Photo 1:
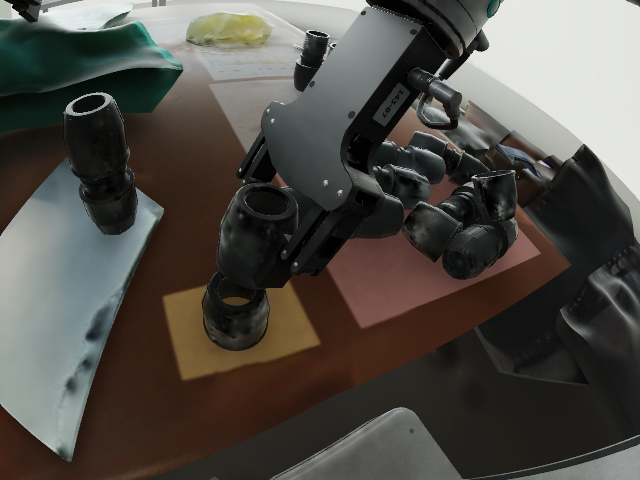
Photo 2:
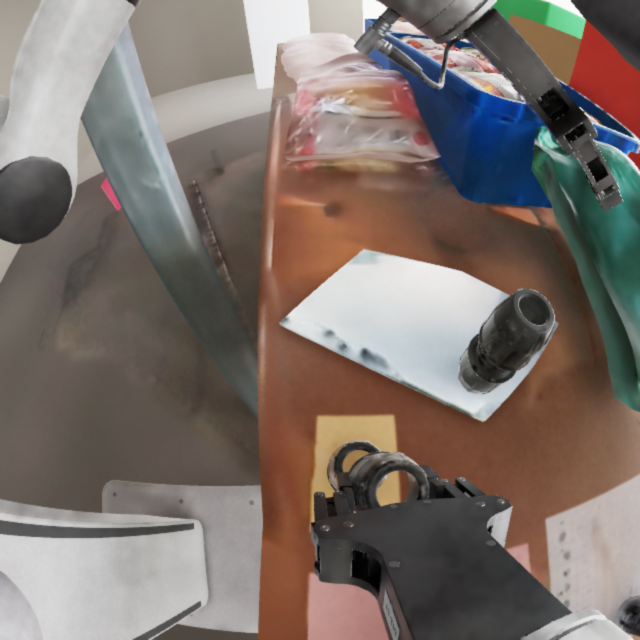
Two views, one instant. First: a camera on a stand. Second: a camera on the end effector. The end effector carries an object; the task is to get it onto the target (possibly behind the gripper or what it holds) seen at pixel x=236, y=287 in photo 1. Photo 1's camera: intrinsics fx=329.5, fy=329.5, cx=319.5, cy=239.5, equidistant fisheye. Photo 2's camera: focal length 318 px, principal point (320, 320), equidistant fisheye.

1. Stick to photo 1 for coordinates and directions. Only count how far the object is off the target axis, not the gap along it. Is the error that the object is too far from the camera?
Yes

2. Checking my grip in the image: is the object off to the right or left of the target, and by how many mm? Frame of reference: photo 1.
Right, 9.1 mm

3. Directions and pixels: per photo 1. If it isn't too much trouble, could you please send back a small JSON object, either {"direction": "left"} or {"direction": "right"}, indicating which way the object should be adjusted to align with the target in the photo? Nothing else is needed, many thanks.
{"direction": "left"}

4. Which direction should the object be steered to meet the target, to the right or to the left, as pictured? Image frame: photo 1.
It should be steered to the left.

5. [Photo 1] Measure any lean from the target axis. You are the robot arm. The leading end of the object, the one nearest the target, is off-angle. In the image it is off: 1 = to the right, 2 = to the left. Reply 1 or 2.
2

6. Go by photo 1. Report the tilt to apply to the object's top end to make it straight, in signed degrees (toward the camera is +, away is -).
+7°

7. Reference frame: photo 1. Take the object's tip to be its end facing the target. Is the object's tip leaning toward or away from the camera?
It's leaning toward the camera.

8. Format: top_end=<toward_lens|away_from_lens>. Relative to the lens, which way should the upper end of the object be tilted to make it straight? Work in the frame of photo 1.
top_end=toward_lens
